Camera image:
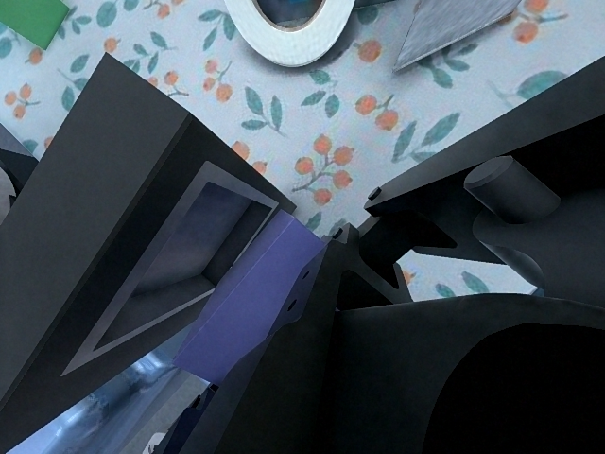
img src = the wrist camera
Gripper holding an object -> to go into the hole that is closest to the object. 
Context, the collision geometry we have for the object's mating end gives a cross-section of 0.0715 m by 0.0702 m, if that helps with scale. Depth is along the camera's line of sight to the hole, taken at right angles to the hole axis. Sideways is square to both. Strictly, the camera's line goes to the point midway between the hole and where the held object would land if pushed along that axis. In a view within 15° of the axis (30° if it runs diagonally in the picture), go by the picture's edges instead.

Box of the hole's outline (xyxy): [90, 180, 272, 353]
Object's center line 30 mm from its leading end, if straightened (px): (285, 293)
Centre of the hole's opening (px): (213, 255)

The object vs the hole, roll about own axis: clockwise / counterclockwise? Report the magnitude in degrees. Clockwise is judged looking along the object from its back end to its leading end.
Clockwise, 4°

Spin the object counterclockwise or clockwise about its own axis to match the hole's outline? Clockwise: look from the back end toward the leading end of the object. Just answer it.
Counterclockwise

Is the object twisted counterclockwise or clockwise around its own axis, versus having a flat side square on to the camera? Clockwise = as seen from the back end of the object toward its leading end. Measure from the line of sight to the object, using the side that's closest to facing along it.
Counterclockwise
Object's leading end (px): (243, 259)
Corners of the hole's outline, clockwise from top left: (208, 180), (272, 208), (216, 286), (90, 353)
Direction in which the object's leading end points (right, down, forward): [-0.74, -0.63, -0.24]
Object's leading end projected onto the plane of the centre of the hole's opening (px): (224, 243)
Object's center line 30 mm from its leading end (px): (284, 288)

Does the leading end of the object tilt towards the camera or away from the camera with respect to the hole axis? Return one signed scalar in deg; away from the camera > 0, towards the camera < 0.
-20

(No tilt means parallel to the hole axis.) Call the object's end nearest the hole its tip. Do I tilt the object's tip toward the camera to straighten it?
No.
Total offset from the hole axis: 8.3 mm
